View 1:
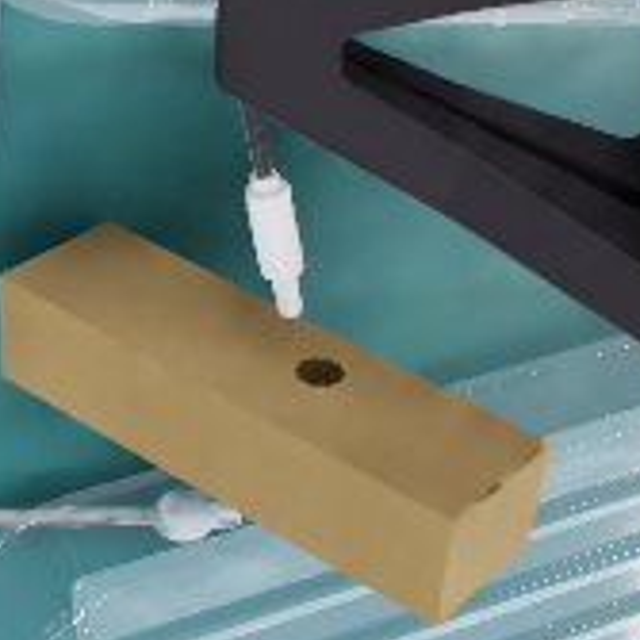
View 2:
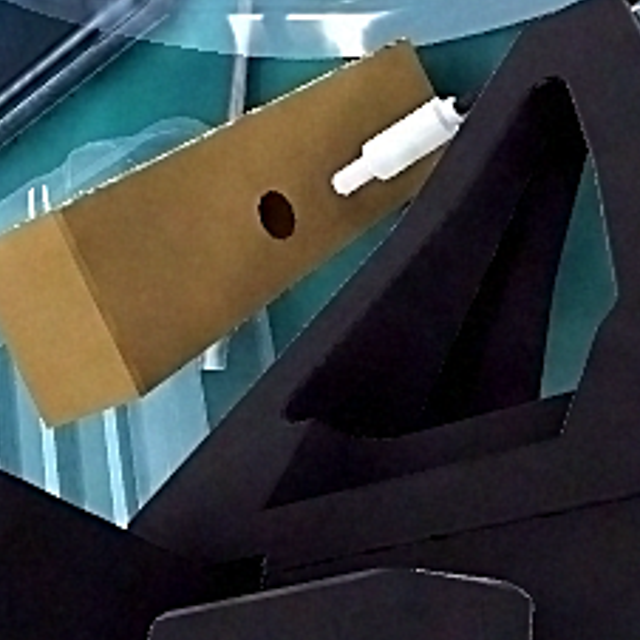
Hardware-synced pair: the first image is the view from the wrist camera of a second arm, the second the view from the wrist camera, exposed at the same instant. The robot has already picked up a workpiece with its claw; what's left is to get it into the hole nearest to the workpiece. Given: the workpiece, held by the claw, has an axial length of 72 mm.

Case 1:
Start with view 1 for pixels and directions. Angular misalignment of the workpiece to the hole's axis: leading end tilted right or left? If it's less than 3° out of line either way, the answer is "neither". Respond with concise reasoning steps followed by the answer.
Leading end at (291, 312)
20 mm back along its center line: (264, 180)
If it were straight, that would be at (301, 179)
The difference has a component of 36.8 px left
At about 7.82 px/mm, that's 36.8 / 7.82 = 4.7 mm
Its tail end leans asin(4.7 / 20) = 14° that way, so its leading end points right
Answer: Right

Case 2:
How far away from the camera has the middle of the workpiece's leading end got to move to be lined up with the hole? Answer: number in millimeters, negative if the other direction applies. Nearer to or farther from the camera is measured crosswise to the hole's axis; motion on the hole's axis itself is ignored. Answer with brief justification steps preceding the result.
View 1: leading end at (291, 312), hole at (319, 372)
View 2: leading end at (338, 185), hole at (277, 215)
Let g be the gap along the axis, d the offset away from view 1's camera, and s the offset to the right in view 1
s ≈ -4.7 mm
In view 1 it looks 7.7 mm out along the axis: 0.83 g + 0.56 d + 0.01 s = 7.7
In view 2 it looks -0.5 mm across the axis (down is positive): 0.74 d + 0.68 s = -0.5
Solving: g = 6.9 mm, d = 3.6 mm
Answer: -3.6
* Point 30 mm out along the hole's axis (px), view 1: (339, 174)
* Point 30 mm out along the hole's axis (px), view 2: (449, 144)
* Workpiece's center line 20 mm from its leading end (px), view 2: (452, 111)
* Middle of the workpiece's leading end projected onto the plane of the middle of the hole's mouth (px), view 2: (302, 200)
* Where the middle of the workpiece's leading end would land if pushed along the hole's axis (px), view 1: (287, 354)
